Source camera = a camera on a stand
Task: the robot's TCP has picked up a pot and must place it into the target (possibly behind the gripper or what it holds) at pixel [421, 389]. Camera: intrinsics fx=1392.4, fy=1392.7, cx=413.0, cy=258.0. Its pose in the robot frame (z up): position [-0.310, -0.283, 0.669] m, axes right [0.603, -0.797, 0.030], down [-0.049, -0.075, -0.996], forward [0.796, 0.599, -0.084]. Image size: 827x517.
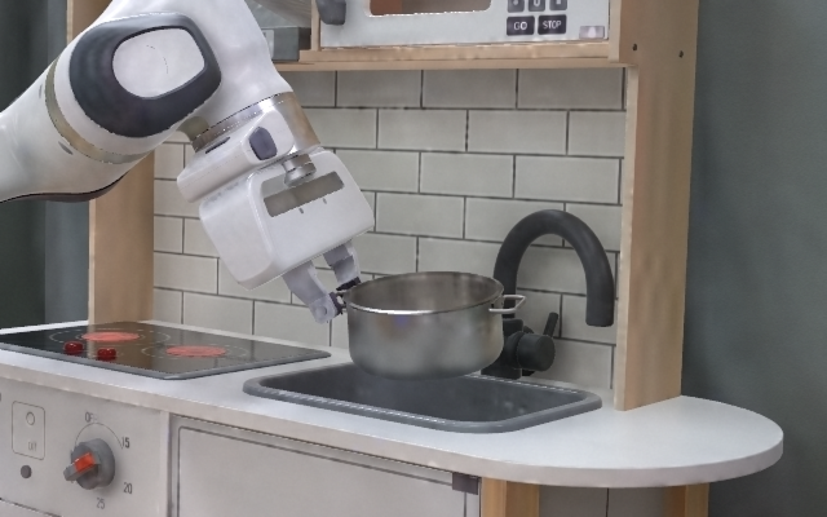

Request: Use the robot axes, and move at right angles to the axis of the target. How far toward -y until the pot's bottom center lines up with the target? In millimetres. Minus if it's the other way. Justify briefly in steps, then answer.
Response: Move to the right ≈ -3.8 mm, along [0.59, -0.81, 0.00]
Move further from the camera ≈ 6.6 mm, along [0.81, 0.59, 0.00]
y: -3.8 × -0.81 + 6.6 × 0.59 = 7.0 mm
So: -7.0
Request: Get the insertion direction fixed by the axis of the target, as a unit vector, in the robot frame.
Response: [0.00, 0.00, -1.00]
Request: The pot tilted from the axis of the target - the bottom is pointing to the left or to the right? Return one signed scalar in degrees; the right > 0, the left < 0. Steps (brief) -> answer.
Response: Bottom at [427, 361]
50 mm back along its center line: [423, 297]
If it were straight, that would be at [429, 295]
The difference has a component of 6.0 px to the left
At about 1.32 px/mm, that's 6.0 / 1.32 = 4.5 mm
Its upper end leans asin(4.5 / 50) = 5° that way, so its bottom points to the right
So: 5
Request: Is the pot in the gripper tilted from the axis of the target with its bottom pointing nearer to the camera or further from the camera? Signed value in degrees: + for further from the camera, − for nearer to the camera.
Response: 9
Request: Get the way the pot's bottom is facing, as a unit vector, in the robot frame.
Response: [0.18, 0.02, -0.98]
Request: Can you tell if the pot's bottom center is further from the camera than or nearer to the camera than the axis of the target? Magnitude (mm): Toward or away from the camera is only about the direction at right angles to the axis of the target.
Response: Can't tell exactly from this view: probably between 25.0 mm nearer and 1.0 mm nearer. A closer look or another angle would help.
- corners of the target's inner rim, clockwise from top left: [242, 383], [373, 360], [601, 395], [482, 425]
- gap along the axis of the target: 22.9 mm
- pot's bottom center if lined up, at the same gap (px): [422, 359]
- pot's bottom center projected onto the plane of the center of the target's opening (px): [426, 390]
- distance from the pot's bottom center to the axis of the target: 7.6 mm
